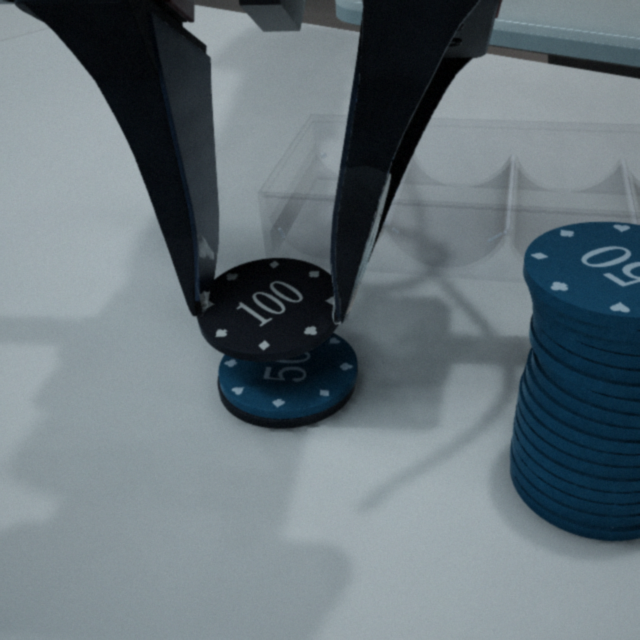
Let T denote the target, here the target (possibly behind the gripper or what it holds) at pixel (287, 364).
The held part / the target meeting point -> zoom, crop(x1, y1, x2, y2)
crop(130, 220, 430, 520)
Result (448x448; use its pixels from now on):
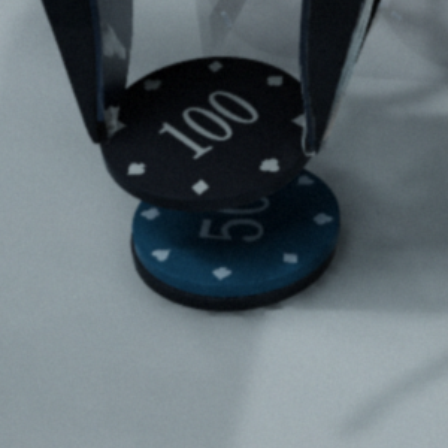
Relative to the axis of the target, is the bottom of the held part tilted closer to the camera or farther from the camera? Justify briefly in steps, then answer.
Bottom at [210, 135]
10 mm back along its center line: [203, 91]
If it were straight, that would be at [205, 87]
The difference has a component of 3.9 px closer to the camera
At about 3.01 px/mm, that's 3.9 / 3.01 = 1.3 mm
Its top leans asin(1.3 / 10) = 7° that way, so its bottom points farther from the camera
=> Farther
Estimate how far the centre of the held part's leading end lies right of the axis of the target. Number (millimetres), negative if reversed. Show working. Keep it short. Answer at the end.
Bottom at [210, 135], target at [235, 215]
Gap along the axis ≈ 17.2 mm
Pushed straight on, it lands at [218, 212]
Its miss has a component of 17.0 px left
Scale that way ≈ 5.4 px/mm
Offset = 17.0 / 5.4 = 3.1 mm
=> -3.1
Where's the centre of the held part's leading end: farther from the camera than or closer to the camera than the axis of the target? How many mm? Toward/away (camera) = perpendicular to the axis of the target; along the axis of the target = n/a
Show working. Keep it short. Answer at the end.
Bottom at [210, 135], target at [235, 215]
Gap along the axis ≈ 17.2 mm
Pushed straight on, it lands at [218, 212]
Its miss has a component of 4.9 px farther from the camera
Scale that way ≈ 3.27 px/mm
Offset = 4.9 / 3.27 = 1.5 mm
=> 1.5 mm farther
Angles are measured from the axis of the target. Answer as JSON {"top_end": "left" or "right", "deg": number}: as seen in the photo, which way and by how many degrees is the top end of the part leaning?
{"top_end": "left", "deg": 2}
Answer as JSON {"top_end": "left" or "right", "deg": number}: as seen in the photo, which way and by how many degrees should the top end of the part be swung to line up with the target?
{"top_end": "right", "deg": 2}
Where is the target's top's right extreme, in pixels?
[339, 205]
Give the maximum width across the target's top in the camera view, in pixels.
209
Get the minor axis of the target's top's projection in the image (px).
128
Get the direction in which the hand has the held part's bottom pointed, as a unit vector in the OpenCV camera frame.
[0.07, 0.74, 0.67]
